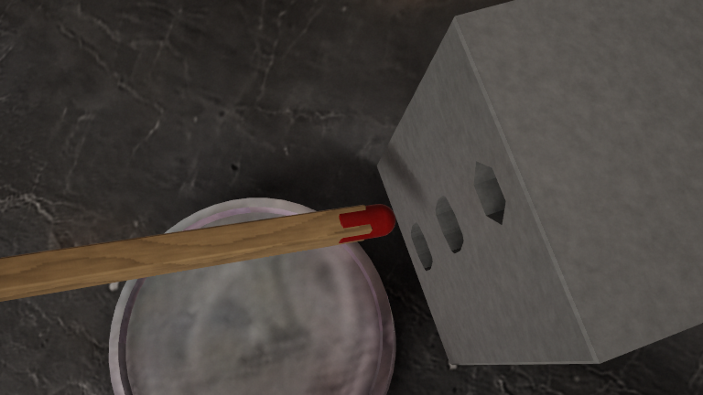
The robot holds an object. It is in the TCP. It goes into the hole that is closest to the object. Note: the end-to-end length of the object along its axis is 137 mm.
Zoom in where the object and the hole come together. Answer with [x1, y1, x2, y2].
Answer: [240, 20, 520, 300]
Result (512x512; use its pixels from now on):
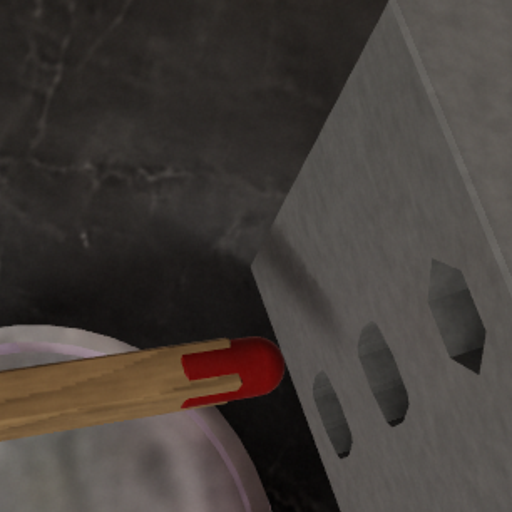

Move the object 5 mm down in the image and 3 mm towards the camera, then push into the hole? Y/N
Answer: No. Tilt the object's tail end 8 deg down in the image and 12 deg away from the camera, pivoting on its leading end. Then make that move, and push it straight in.
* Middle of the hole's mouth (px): (382, 374)
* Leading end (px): (281, 362)
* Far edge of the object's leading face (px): (271, 364)
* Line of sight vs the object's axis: 65 deg
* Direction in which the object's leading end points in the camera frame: [0.92, -0.13, 0.37]

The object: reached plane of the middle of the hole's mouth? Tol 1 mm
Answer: No
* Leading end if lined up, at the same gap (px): (300, 401)
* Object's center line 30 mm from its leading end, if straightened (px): (43, 439)
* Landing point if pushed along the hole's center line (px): (361, 336)
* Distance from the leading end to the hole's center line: 6 mm
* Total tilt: 14 deg
